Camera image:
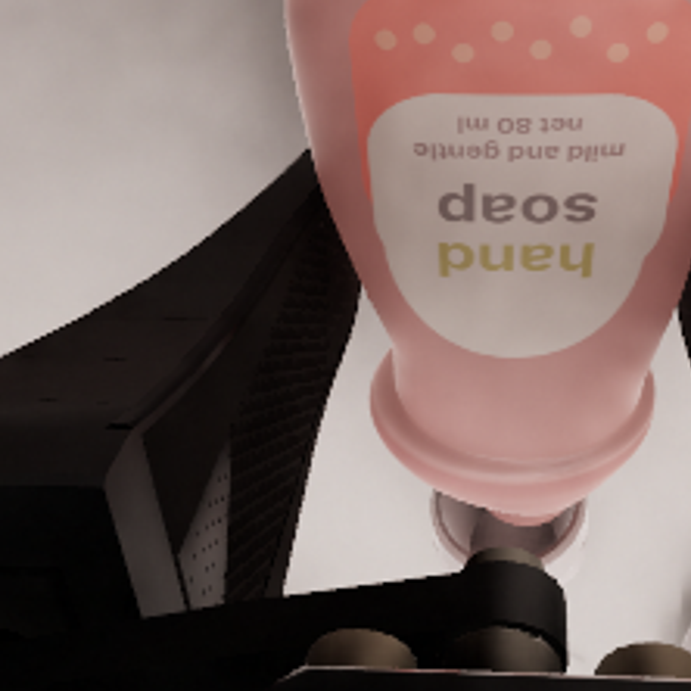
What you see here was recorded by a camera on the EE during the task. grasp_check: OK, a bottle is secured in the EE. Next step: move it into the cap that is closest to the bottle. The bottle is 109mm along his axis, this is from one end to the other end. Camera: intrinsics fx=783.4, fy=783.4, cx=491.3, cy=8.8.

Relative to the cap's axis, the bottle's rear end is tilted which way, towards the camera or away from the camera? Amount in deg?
Towards, 10 degrees
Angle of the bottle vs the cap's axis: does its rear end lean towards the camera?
Yes
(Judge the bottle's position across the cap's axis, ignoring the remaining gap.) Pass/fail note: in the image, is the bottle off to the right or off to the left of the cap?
Off to the right
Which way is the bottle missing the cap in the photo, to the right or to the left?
It's missing it to the right.
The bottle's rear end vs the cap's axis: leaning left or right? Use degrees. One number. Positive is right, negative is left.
5
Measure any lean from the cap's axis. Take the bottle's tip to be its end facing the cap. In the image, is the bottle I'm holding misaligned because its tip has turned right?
No
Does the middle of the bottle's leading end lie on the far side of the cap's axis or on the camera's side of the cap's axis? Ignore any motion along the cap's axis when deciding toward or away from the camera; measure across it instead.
Far side
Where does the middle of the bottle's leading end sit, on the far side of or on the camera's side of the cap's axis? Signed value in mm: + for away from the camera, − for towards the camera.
1.4
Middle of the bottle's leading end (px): [524, 470]
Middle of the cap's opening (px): [508, 493]
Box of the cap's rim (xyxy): [441, 436, 574, 560]
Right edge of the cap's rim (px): [575, 486]
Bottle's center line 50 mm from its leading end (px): [533, 275]
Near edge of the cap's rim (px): [513, 560]
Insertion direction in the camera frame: [0.08, 0.94, 0.33]
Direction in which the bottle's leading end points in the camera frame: [-0.01, 0.87, 0.48]
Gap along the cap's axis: 3.4 mm
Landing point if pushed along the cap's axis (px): [525, 484]
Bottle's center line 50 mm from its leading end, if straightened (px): [502, 239]
